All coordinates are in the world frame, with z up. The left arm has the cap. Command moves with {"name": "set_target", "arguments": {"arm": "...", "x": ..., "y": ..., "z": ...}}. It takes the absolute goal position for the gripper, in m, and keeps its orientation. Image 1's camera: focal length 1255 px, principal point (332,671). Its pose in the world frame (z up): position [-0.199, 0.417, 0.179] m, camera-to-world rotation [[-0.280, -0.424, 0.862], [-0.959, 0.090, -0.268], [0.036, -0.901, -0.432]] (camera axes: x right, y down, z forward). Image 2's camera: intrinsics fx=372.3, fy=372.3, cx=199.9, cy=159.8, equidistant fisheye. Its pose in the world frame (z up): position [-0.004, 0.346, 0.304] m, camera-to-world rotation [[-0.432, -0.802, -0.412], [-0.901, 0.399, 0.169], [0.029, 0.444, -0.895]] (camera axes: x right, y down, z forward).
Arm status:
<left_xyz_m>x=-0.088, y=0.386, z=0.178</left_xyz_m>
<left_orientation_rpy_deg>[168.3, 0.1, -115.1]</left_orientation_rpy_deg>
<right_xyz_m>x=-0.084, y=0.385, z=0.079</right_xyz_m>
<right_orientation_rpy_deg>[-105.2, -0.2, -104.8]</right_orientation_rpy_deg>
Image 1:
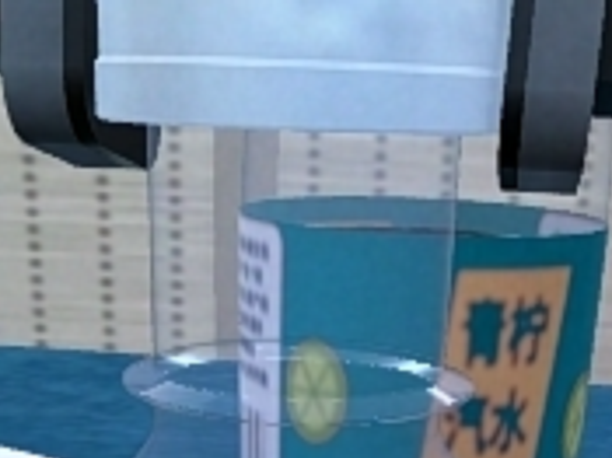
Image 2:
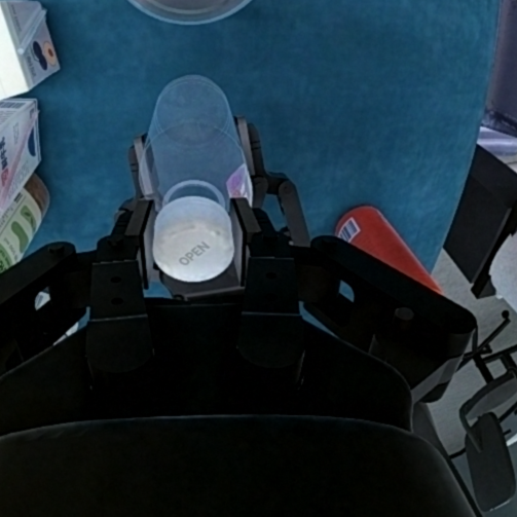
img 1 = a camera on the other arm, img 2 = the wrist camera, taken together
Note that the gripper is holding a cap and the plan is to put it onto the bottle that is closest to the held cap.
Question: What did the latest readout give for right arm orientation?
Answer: [-105.2, -0.2, -104.8]

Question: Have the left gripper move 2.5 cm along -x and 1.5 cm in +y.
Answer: {"name": "set_target", "arguments": {"arm": "left", "x": -0.113, "y": 0.401, "z": 0.178}}
